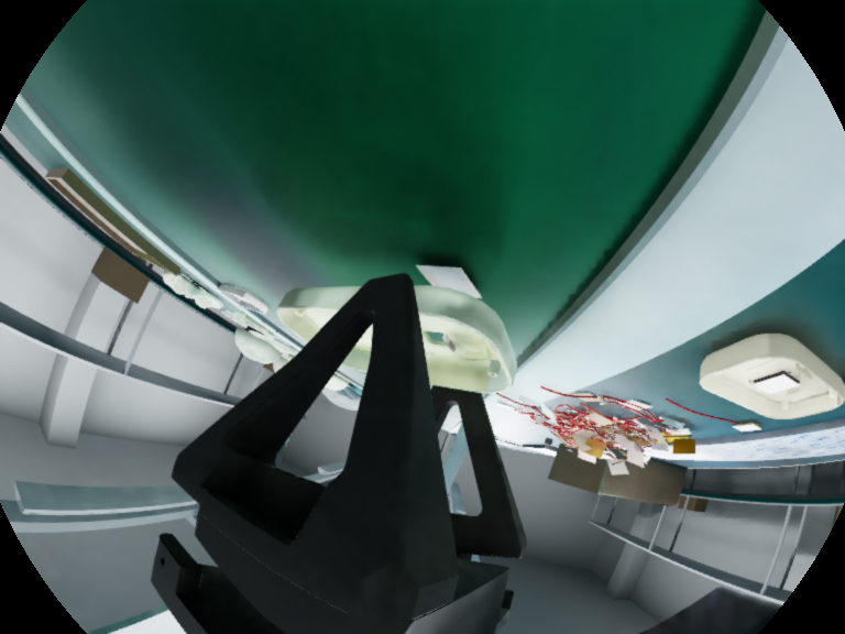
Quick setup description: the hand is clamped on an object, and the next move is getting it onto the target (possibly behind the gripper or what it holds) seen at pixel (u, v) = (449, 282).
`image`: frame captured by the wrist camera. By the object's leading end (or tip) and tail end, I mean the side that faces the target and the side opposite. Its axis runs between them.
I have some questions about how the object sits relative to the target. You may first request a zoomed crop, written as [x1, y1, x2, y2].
[230, 140, 580, 490]
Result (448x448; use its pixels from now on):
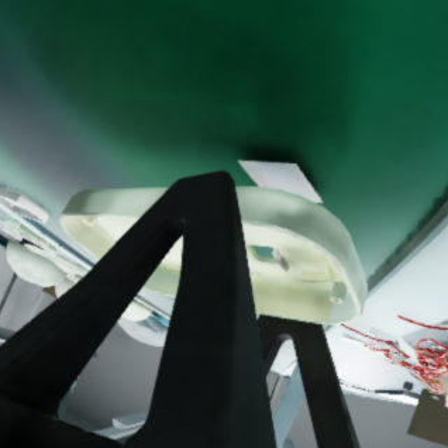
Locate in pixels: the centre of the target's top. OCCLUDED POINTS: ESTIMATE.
(280, 182)
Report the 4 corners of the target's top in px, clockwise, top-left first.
(236, 161), (296, 163), (322, 203), (267, 197)
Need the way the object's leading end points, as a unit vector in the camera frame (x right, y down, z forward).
[0.33, -0.83, 0.46]
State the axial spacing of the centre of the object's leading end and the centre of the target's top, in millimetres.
28.3
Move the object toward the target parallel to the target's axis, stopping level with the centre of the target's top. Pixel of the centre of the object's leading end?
(239, 162)
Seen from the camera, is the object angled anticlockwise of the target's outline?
No
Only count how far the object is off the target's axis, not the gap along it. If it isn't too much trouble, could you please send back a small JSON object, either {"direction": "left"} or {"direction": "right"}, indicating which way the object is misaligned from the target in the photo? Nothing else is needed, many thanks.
{"direction": "left"}
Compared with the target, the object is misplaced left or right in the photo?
Left
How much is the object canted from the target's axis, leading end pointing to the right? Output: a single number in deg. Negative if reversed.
-1
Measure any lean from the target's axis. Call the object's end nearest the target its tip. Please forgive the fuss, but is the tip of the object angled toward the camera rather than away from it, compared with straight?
No
